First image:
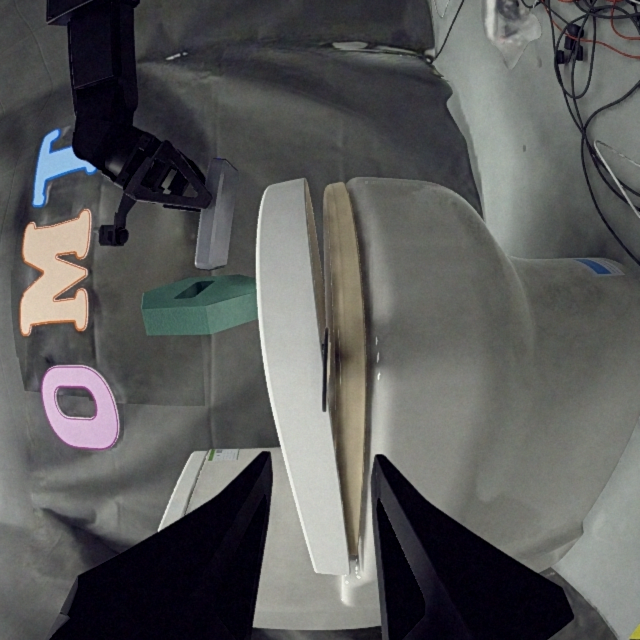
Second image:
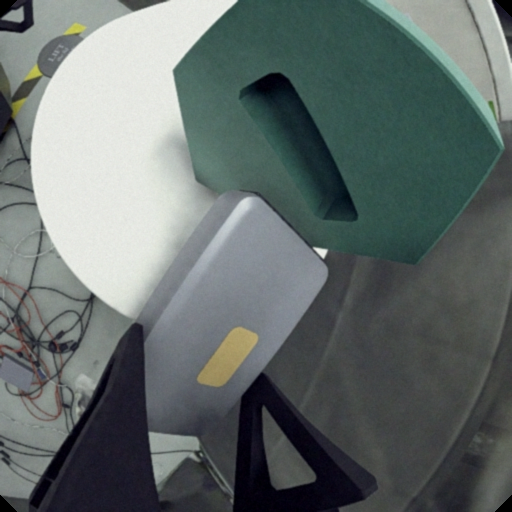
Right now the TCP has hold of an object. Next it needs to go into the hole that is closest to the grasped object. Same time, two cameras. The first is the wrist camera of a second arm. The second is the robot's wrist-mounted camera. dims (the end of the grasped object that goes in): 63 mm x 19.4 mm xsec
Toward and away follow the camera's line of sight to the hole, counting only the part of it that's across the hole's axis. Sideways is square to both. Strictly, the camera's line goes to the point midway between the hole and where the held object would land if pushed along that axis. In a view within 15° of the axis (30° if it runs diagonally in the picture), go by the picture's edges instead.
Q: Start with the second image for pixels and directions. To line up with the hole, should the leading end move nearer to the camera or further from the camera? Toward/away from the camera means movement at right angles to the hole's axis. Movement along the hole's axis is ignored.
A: Nearer
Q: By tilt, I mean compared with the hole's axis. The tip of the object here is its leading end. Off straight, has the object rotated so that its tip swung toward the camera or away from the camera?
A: Toward the camera
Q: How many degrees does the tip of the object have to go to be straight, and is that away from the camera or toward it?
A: 13.7°, away from the camera
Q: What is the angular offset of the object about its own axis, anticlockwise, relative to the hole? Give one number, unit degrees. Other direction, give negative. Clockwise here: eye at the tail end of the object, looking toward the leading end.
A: +1.2
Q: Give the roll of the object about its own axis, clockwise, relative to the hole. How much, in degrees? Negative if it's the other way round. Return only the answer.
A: -1.2
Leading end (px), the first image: (211, 268)
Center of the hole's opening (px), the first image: (195, 288)
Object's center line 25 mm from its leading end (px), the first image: (213, 246)
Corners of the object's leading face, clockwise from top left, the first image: (196, 269), (212, 266), (224, 267), (210, 271)
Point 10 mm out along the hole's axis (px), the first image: (194, 279)
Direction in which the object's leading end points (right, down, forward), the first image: [-0.15, 0.97, 0.22]
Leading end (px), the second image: (288, 229)
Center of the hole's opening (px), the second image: (304, 158)
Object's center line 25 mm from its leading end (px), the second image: (255, 277)
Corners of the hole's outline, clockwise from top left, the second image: (234, 93), (281, 67), (361, 222), (316, 219)
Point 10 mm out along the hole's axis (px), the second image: (291, 174)
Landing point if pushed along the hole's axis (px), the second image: (306, 203)
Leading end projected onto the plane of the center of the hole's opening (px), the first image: (213, 282)
